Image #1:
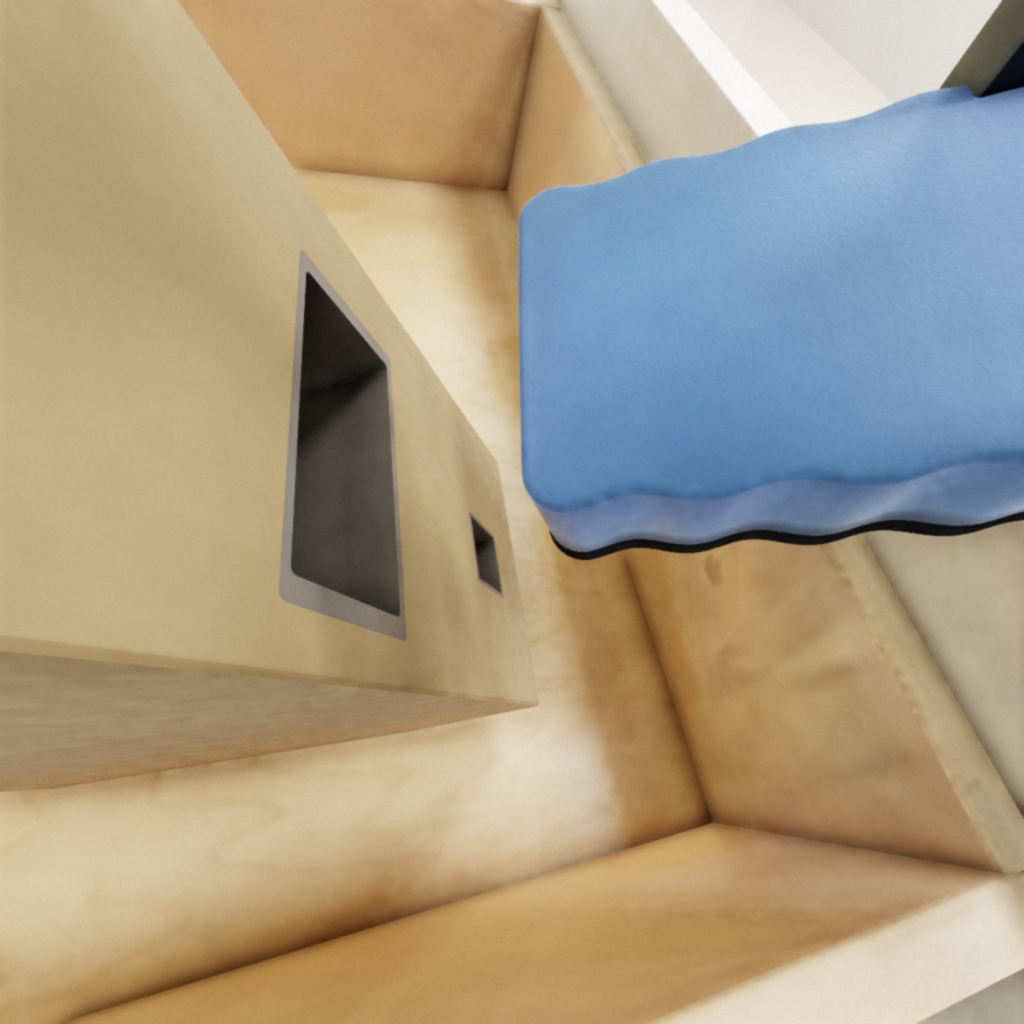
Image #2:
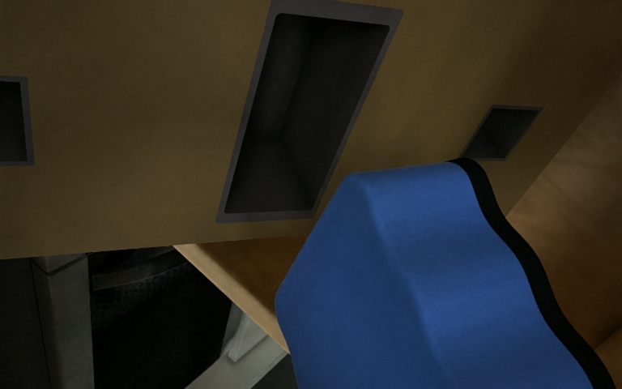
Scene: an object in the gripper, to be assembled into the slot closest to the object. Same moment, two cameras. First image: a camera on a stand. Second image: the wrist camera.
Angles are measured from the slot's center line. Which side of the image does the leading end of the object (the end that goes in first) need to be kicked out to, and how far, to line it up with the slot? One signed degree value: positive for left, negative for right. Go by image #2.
3.8°
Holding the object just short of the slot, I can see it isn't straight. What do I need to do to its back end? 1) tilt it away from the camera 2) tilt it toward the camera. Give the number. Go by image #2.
2
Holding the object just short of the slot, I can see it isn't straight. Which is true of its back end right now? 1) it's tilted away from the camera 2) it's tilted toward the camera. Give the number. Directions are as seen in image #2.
1
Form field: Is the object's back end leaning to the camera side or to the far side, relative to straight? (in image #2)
The back end leans 10.1° to the far side.
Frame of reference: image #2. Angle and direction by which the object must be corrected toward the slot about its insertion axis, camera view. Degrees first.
3.9° clockwise
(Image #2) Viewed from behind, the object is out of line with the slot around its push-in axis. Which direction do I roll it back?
Clockwise
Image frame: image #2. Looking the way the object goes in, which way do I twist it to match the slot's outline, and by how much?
Clockwise, 3.9°
